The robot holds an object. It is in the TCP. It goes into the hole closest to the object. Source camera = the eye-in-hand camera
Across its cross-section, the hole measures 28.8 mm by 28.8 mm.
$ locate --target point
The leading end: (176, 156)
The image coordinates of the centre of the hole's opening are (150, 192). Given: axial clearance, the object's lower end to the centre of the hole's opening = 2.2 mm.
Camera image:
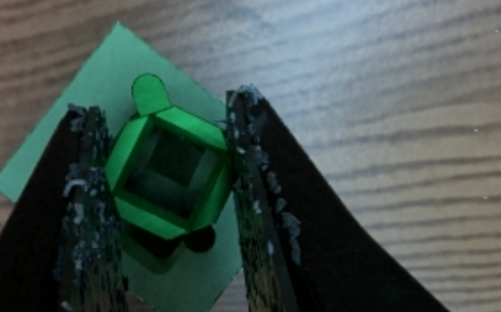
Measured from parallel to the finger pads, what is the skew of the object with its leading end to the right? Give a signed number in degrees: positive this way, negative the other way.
0
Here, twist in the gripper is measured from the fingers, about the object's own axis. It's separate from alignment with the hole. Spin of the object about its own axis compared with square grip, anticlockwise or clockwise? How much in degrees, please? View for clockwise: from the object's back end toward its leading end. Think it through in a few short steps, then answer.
Across its leading end, its midline runs from (125, 131) to (227, 181)
Square in the fingers, that would run from (119, 162) to (232, 150)
So it's rolled about 32° clockwise
Answer: 32° clockwise
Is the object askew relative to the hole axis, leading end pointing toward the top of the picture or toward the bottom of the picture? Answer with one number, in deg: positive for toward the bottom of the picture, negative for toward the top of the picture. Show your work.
Leading end at (176, 156)
30 mm back along its center line: (173, 165)
If it were straight, that would be at (174, 161)
The difference has a component of 4.0 px toward the bottom of the picture
At about 5.82 px/mm, that's 4.0 / 5.82 = 0.7 mm
Its back end leans asin(0.7 / 30) = 1° that way, so its leading end points toward the top of the picture
Answer: -1
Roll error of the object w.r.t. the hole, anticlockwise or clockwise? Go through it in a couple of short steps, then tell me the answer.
Across its leading end, its midline runs from (125, 131) to (227, 181)
Matched to the hole, that would run from (131, 121) to (221, 191)
So it's rolled about 12° anticlockwise
Answer: anticlockwise
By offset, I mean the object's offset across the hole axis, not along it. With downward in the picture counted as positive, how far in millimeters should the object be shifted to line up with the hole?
+8.5 mm
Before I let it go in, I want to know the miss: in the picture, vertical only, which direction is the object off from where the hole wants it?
Up
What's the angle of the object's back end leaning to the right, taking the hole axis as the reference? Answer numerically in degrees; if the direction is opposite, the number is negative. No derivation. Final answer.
-1
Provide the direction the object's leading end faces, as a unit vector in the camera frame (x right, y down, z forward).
[-0.03, -0.01, 1.00]
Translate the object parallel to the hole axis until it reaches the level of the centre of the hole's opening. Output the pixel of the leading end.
(176, 156)
